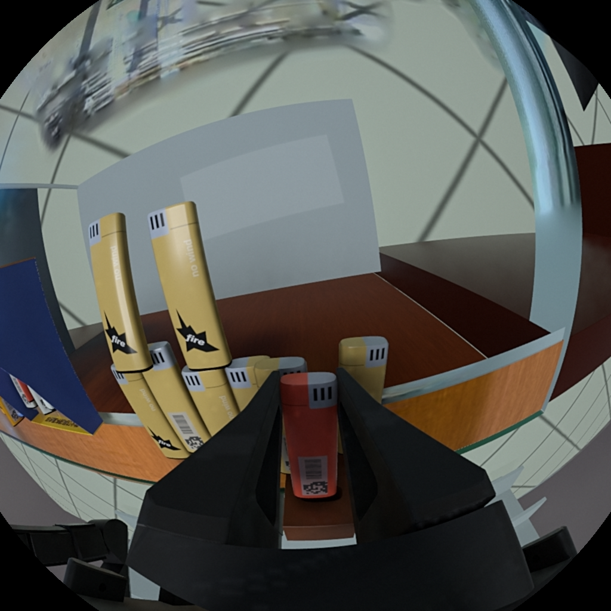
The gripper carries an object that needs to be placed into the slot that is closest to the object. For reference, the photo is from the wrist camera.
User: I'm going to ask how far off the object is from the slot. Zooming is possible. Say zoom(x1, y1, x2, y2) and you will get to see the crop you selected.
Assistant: zoom(220, 370, 380, 530)
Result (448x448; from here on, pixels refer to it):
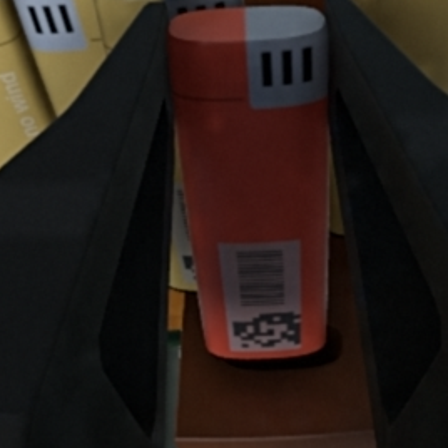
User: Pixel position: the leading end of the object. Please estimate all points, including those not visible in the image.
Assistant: (265, 342)
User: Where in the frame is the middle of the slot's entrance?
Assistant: (282, 346)
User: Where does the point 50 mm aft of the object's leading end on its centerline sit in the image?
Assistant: (255, 176)
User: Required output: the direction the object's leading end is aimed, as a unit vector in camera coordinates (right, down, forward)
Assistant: [0.06, 0.98, 0.21]
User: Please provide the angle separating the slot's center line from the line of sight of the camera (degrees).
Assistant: 29.2°
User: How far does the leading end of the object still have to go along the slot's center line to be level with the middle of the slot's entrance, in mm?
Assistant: 2.8 mm
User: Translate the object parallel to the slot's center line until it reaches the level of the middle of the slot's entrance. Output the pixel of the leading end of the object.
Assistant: (266, 348)
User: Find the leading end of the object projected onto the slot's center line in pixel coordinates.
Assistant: (282, 340)
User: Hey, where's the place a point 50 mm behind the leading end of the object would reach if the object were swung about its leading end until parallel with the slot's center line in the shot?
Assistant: (257, 197)
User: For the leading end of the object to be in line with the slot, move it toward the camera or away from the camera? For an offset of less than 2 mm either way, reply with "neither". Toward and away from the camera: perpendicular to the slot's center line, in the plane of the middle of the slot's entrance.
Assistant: neither
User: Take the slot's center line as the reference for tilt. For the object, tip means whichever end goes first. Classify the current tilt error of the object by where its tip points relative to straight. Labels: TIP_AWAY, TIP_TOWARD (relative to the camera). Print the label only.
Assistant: TIP_TOWARD
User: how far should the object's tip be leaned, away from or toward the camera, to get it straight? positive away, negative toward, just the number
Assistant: +6.0°
